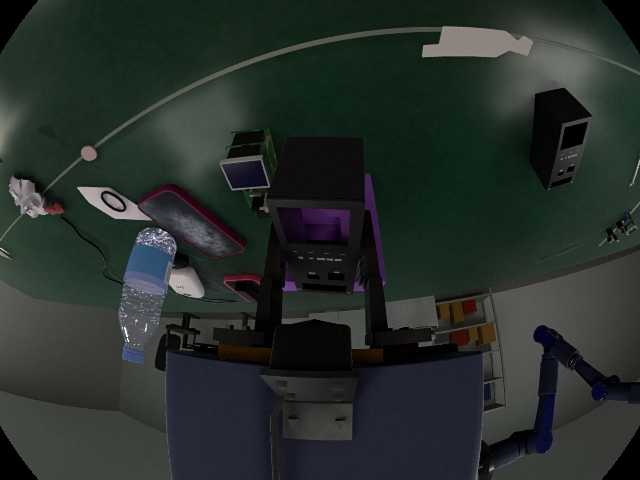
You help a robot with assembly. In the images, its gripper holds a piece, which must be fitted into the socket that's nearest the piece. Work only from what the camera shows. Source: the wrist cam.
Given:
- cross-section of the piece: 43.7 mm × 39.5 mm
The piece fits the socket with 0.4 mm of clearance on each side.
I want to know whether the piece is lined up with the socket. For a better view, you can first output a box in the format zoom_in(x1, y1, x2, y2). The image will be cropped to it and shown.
zoom_in(230, 110, 470, 350)
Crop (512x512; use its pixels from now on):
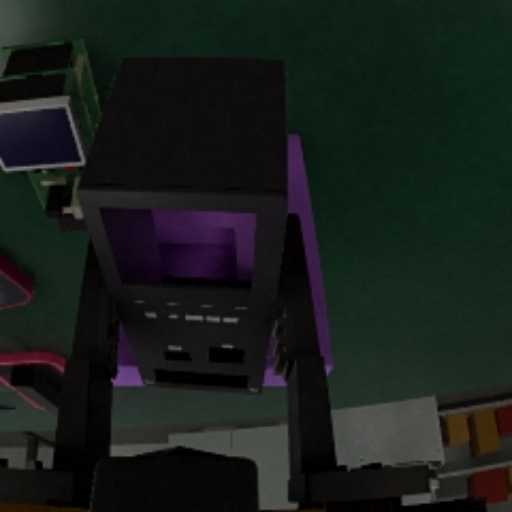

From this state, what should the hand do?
Tilt the piece's rear end 6° right and 3° to the near side, pivoting on its leading end. Roll it 6° counterclockwise, as seen from its rear end. Move the piece 10.6 mm left and 25.1 mm to the far side. Then guide it straight in.

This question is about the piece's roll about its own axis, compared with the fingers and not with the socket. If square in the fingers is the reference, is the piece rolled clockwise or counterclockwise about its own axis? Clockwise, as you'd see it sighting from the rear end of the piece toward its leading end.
Clockwise

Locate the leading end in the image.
(208, 333)

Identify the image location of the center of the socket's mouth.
(184, 275)

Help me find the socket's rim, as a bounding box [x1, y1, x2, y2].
[128, 226, 240, 329]

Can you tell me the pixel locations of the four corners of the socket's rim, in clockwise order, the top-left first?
(134, 226), (235, 227), (240, 329), (128, 328)

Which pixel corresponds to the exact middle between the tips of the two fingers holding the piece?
(196, 233)

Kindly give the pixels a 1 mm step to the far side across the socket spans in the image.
2.3

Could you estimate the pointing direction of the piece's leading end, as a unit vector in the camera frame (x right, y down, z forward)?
[0.06, 0.55, 0.83]

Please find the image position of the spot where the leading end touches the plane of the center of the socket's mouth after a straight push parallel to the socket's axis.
(207, 338)
